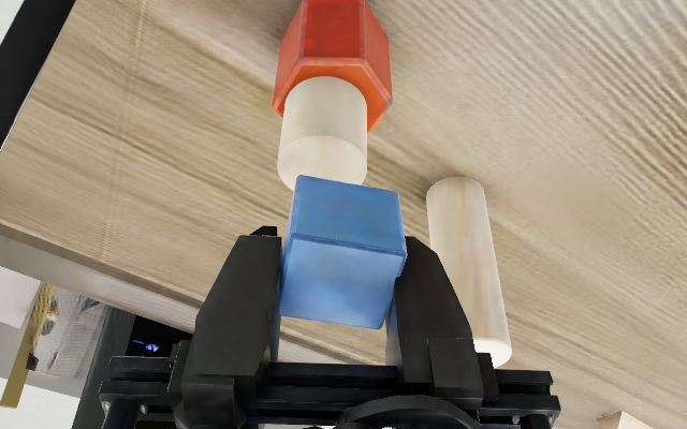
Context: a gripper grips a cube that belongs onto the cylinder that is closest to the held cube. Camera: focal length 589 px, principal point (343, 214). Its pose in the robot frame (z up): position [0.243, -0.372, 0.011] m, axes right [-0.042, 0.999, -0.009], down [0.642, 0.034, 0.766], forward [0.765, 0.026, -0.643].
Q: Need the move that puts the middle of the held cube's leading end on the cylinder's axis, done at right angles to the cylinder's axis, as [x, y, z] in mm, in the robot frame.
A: [0.8, -5.6, 0.0]
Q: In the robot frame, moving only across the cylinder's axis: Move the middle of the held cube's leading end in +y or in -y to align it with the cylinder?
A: -y
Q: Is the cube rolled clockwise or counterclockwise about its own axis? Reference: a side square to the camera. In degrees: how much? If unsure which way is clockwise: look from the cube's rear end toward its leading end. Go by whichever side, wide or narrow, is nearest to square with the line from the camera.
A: clockwise, 11°
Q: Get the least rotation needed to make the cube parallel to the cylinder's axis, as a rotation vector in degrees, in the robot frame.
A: [0, 15, 0]
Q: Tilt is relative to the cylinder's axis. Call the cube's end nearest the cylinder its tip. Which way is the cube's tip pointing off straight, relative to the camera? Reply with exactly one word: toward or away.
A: away
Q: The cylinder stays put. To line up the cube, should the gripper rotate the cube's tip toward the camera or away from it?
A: Rotate the tip 15° toward the camera.
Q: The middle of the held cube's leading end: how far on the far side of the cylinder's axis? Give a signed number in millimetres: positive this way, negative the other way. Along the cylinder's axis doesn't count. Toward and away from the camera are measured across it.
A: -1
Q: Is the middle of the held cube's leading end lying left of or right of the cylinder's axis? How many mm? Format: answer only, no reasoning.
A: right, 6 mm
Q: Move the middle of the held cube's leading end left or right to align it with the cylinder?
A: left
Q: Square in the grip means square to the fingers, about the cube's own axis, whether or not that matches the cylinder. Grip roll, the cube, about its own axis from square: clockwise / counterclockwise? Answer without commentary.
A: clockwise
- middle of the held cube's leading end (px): (339, 220)
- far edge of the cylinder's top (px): (321, 200)
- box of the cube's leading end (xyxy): [282, 172, 399, 263]
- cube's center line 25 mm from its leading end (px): (338, 276)
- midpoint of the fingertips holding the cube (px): (335, 260)
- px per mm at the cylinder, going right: 3.1
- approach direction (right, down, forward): [0.01, -0.77, 0.64]
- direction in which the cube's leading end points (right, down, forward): [0.00, -0.58, 0.81]
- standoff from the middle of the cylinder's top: 21 mm
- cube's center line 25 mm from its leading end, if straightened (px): (337, 292)
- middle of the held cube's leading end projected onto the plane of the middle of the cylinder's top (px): (339, 169)
